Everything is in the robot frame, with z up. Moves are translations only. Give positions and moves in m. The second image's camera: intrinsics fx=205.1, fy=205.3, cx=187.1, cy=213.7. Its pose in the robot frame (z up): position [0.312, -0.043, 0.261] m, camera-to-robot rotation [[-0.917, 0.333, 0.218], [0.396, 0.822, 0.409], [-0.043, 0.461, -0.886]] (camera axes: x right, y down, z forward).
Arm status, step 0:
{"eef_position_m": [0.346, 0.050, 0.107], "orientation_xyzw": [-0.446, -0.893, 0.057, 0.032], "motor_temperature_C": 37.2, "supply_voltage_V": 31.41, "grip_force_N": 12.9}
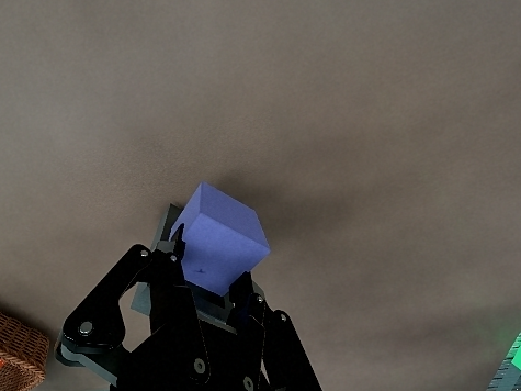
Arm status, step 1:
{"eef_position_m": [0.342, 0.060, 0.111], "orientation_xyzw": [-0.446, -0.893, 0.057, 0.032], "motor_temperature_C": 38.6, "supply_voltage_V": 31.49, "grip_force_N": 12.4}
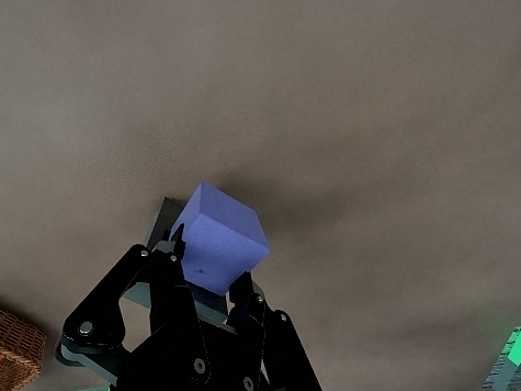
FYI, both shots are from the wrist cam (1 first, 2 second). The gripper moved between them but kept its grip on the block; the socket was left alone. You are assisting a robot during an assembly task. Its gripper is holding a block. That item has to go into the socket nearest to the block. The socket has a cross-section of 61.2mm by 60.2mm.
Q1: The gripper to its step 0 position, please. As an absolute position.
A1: [0.346, 0.050, 0.107]
